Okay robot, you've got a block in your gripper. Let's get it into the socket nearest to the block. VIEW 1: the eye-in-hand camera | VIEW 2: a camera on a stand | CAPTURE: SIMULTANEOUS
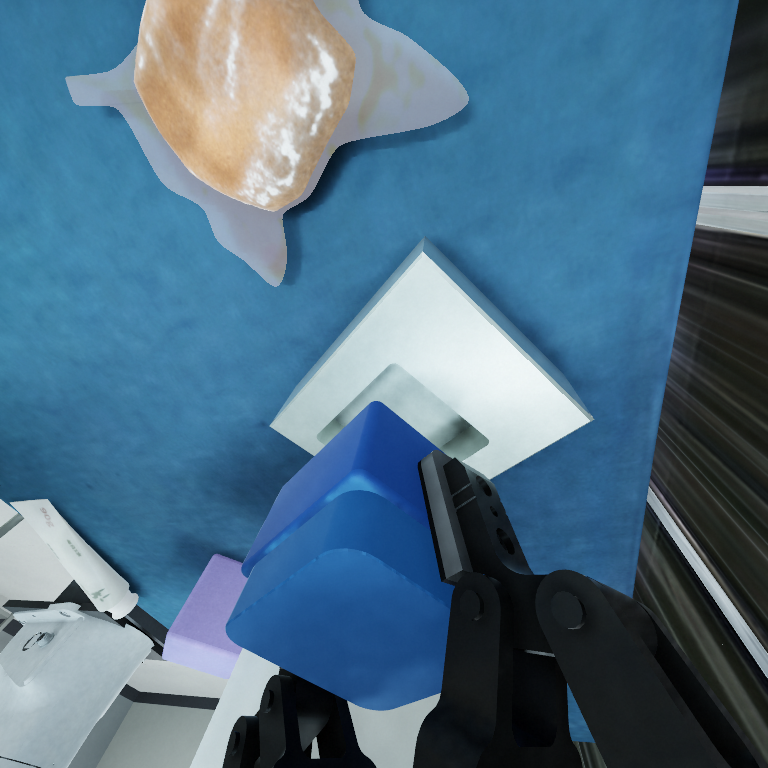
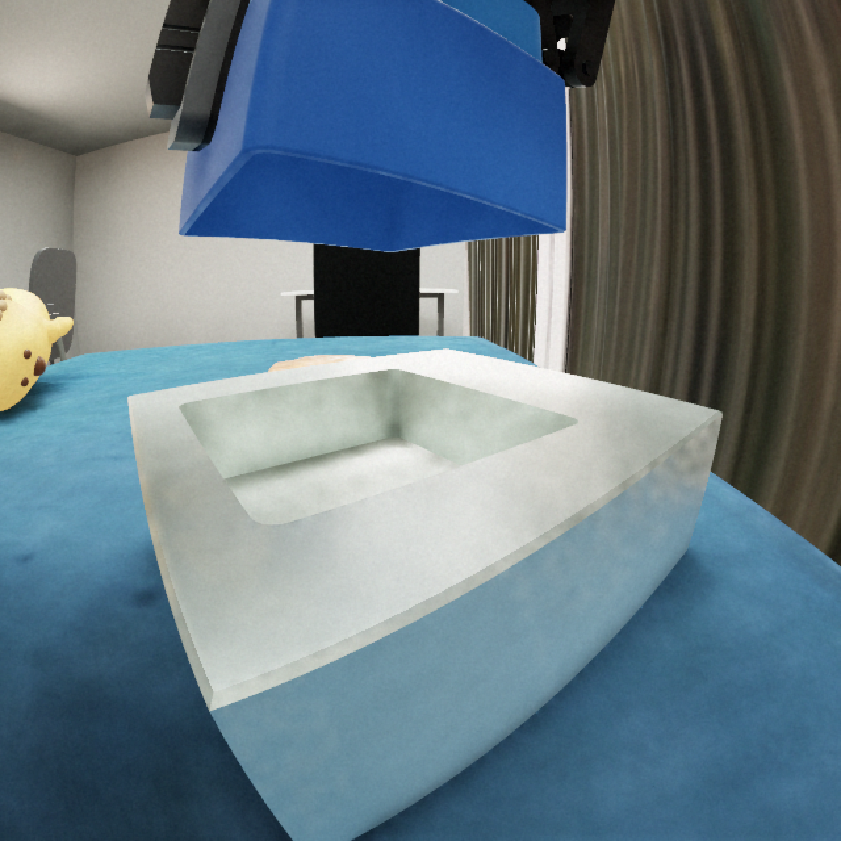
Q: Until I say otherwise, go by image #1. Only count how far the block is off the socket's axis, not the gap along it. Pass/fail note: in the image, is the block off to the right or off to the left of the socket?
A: Off to the left
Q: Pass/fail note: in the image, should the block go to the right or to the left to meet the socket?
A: To the right
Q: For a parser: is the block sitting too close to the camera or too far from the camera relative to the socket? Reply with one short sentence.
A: It is too close to the camera.
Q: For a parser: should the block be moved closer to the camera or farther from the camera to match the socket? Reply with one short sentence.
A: It should be moved farther from the camera.
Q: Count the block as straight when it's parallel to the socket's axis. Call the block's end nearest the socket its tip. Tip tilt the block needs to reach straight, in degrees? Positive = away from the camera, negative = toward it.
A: -5°
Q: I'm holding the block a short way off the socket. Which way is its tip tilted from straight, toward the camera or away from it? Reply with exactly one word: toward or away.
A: away
